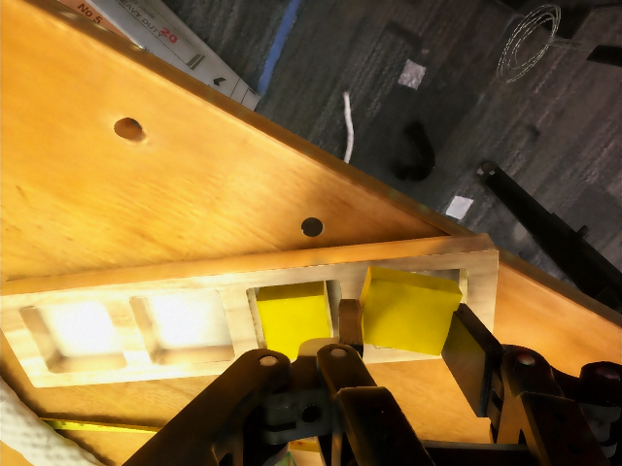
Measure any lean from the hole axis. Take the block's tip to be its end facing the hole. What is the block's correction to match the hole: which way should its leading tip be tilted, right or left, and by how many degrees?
Right, 2 degrees
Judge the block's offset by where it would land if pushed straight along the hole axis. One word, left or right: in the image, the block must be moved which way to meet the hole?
right
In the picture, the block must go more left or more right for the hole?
More right
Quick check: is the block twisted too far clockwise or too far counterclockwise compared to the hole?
clockwise
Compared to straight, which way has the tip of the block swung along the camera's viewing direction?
Away from the camera
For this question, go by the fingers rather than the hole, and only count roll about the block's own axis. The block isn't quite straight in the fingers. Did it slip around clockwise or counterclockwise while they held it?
It slipped around clockwise, 9 degrees.
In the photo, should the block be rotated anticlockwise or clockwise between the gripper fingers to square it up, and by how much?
It should be rotated 9° anticlockwise between the fingers.
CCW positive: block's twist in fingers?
-9°
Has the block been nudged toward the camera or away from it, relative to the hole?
Toward it
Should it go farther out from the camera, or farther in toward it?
Farther out from the camera, 17.8 mm.
